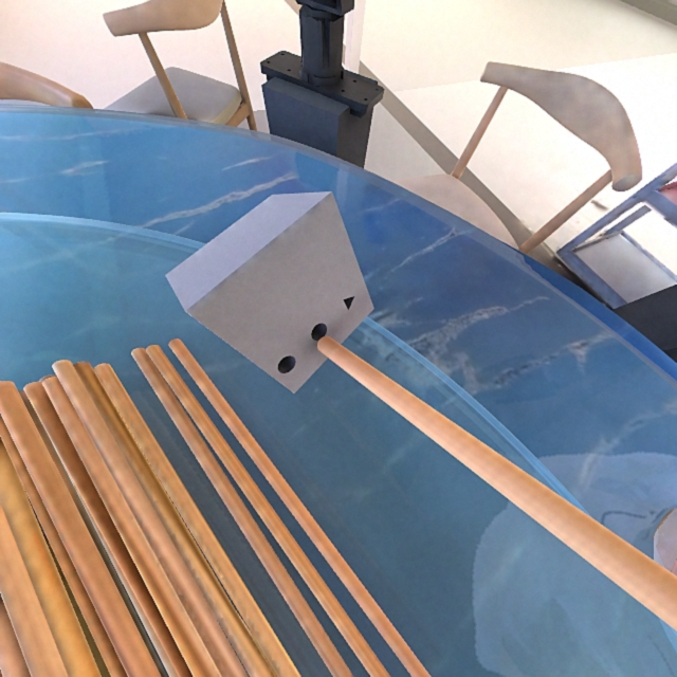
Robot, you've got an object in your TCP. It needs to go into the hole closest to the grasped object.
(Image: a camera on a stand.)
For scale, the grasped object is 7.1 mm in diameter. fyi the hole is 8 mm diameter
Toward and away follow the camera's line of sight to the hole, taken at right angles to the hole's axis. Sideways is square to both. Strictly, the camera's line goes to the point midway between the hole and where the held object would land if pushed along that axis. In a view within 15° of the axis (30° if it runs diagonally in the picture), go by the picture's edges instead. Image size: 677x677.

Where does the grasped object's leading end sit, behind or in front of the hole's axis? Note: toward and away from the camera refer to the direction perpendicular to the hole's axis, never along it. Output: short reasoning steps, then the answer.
Leading end at (323, 343), hole at (319, 332)
Gap along the axis ≈ 2.7 mm
Pushed straight in, it lands at (319, 340)
Its miss has a component of 5.2 px away from the viewer
Scale that way ≈ 1.66 px/mm
Offset = 5.2 / 1.66 = 3.1 mm
So: Behind
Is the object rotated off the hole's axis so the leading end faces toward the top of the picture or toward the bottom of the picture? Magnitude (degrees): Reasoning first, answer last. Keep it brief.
Leading end at (323, 343)
50 mm back along its center line: (432, 423)
If it were straight, that would be at (433, 421)
The difference has a component of 2.5 px toward the bottom of the picture
At about 3.69 px/mm, that's 2.5 / 3.69 = 0.7 mm
Its tail end leans asin(0.7 / 50) = 1° that way, so its leading end points toward the top of the picture
So: 1° up
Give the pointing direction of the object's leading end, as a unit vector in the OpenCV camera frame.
[-0.64, -0.42, 0.64]
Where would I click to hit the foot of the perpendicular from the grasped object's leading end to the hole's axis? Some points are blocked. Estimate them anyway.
(323, 334)
